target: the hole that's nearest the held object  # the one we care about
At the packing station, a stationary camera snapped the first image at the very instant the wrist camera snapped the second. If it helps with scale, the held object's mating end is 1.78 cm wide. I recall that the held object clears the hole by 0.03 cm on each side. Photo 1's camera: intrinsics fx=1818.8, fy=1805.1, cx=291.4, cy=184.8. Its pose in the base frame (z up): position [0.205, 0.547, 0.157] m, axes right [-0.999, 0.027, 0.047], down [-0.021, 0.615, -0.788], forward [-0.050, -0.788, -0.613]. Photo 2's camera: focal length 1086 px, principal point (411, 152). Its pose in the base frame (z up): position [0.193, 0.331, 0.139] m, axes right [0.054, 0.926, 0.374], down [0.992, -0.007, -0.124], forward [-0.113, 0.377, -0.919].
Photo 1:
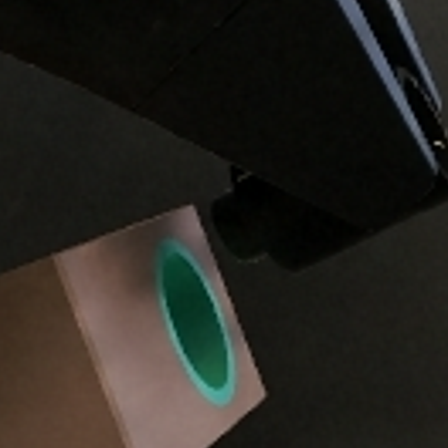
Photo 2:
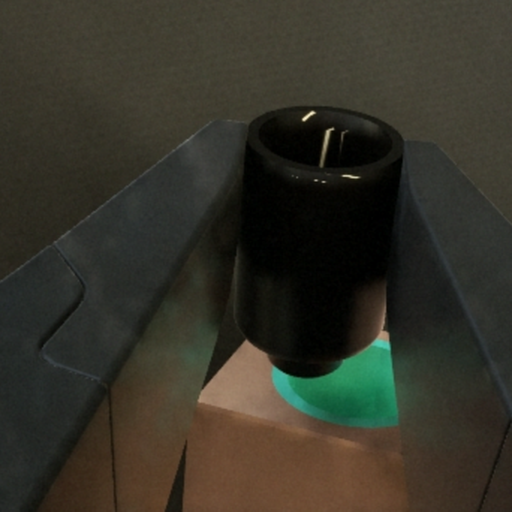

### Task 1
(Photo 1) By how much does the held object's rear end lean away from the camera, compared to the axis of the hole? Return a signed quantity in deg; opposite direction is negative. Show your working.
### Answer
If it were straight, the held object would be seen about 74° from end-on
It's seen about 73° from end-on
Its rear end leans 74 - 73 = 1° toward the camera, so its leading end points away from the camera
Final answer: -1
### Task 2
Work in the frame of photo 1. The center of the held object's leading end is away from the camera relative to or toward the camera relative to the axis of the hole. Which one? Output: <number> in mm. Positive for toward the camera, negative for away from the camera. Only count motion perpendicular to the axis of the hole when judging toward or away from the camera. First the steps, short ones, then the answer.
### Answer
Photo 1: leading end at (228, 232), hole at (196, 320)
Photo 2: leading end at (305, 356), hole at (358, 378)
Let g be the gap along the axis, d the offset away from photo 1's camera, and s the offset downward in photo 1
s ≈ -9.2 mm
In photo 1 it looks 7.7 mm out along the axis: 0.95 g + 0.31 d + 0.01 s = 7.7
In photo 2 it looks -6.6 mm across the axis (right is positive): -0.96 d + 0.27 s = -6.6
Solving: g = 6.8 mm, d = 4.3 mm
Final answer: -4.3
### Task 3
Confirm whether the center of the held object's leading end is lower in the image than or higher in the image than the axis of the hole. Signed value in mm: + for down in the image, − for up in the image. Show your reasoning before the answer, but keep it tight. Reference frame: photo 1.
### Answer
Leading end at (228, 232), hole at (196, 320)
Gap along the axis ≈ 6.7 mm
Pushed straight in, it lands at (181, 249)
Its miss has a component of 71.9 px up in the image
Scale that way ≈ 7.84 px/mm
Offset = 71.9 / 7.84 = 9.2 mm
Final answer: -9.2
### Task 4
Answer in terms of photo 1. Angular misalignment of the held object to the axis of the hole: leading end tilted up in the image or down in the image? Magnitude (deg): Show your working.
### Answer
Leading end at (228, 232)
20 mm back along its center line: (365, 162)
If it were straight, that would be at (372, 178)
The difference has a component of 16.9 px up in the image
At about 7.98 px/mm, that's 16.9 / 7.98 = 2.1 mm
Its rear end leans asin(2.1 / 20) = 6° that way, so its leading end points down in the image
Final answer: 6 degrees down
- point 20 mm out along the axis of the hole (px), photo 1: (341, 268)
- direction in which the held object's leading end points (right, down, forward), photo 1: [-0.86, 0.44, 0.26]
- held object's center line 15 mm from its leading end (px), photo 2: (315, 250)
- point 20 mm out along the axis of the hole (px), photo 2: (375, 238)
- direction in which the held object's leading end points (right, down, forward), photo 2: [-0.12, 0.90, 0.42]
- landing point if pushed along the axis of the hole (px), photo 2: (300, 404)
